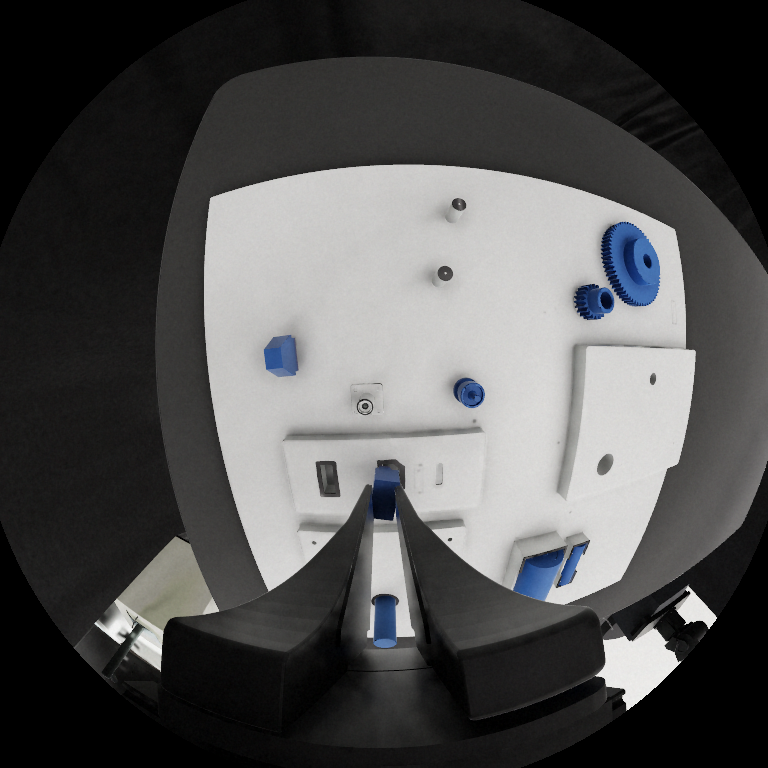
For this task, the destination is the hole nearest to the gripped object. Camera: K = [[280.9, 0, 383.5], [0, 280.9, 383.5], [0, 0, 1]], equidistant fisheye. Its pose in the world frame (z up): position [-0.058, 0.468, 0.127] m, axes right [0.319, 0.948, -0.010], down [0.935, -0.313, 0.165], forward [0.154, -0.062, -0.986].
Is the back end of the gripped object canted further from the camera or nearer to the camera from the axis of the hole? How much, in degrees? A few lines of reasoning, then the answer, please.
Leading end at (383, 479)
20 mm back along its center line: (384, 494)
If it were straight, that would be at (383, 498)
The difference has a component of 3.8 px nearer to the camera
At about 1.65 px/mm, that's 3.8 / 1.65 = 2.3 mm
Its back end leans asin(2.3 / 20) = 7° that way, so its leading end points further from the camera
So: 7° nearer
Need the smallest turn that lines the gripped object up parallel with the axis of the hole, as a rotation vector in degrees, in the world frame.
[3, 6, 0]
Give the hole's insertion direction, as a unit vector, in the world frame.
[0.00, 0.00, -1.00]
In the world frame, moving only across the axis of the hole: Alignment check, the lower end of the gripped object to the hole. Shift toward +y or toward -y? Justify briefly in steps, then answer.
Move to the right ≈ 4.3 mm, along [0.31, 0.95, 0.00]
Move further from the camera ≈ 0.1 mm, along [0.95, -0.31, 0.00]
y: 4.3 × 0.95 + 0.1 × -0.31 = 4.1 mm
So: +y
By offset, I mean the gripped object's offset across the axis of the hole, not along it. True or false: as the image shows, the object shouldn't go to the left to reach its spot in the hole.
True
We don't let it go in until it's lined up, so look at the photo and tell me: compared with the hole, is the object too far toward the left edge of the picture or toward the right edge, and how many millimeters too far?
Toward the left edge, 4.3 mm
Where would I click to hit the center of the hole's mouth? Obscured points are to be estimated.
(391, 478)
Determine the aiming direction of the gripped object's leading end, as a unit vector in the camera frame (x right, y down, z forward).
[-0.01, -0.05, 1.00]
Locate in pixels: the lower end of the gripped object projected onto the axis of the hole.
(391, 479)
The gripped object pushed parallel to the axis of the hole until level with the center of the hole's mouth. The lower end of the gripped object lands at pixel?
(383, 478)
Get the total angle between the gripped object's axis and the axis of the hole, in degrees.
7
